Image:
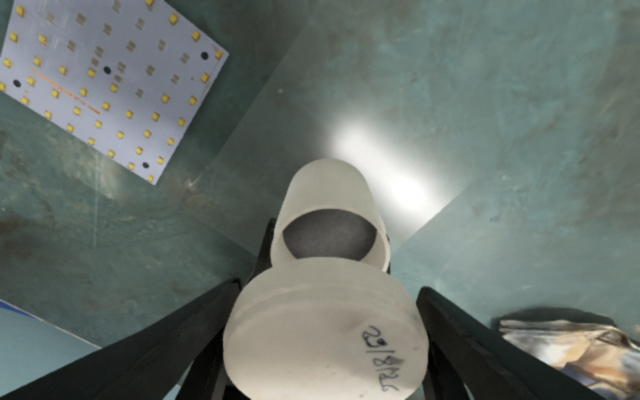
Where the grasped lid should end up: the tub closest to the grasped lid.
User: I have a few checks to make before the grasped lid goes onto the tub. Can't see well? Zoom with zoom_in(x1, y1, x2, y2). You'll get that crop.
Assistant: zoom_in(190, 90, 500, 400)
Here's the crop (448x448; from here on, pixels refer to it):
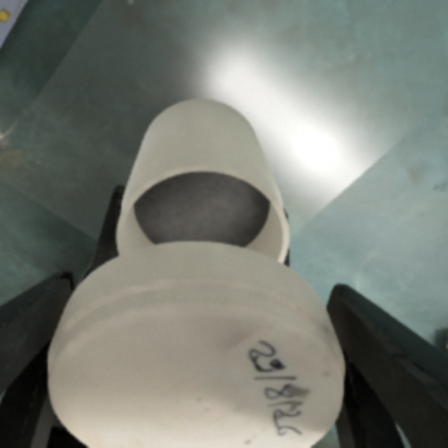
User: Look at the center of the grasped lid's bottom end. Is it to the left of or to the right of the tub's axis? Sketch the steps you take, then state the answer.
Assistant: Leading end at (195, 339), tub at (202, 243)
Gap along the axis ≈ 31.9 mm
Pushed straight on, it lands at (195, 254)
Its miss has a component of 7.7 px to the left
Scale that way ≈ 3.22 px/mm
Offset = 7.7 / 3.22 = 2.4 mm
Answer: left
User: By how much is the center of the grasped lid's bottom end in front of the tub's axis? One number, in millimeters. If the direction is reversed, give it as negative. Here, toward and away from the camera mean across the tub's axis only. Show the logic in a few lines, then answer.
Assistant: Leading end at (195, 339), tub at (202, 243)
Gap along the axis ≈ 31.9 mm
Pushed straight on, it lands at (195, 254)
Its miss has a component of 11.5 px away from the viewer
Scale that way ≈ 2.63 px/mm
Offset = 11.5 / 2.63 = 4.4 mm
Answer: -4.4
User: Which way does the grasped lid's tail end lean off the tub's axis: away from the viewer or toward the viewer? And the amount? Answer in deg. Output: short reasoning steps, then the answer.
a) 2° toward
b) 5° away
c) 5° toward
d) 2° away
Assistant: If it were straight, the grasped lid would be seen about 49° from end-on
It's seen about 54° from end-on
Its tail end leans 54 - 49 = 5° away from the viewer, so its leading end points toward the viewer
Answer: b
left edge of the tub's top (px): (116, 243)
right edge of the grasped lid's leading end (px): (327, 341)
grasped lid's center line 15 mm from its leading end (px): (194, 405)
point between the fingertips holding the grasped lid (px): (198, 299)
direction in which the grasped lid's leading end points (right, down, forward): [0.03, -0.49, 0.87]
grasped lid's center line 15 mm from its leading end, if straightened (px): (195, 401)
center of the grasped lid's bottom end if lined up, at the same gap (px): (205, 326)
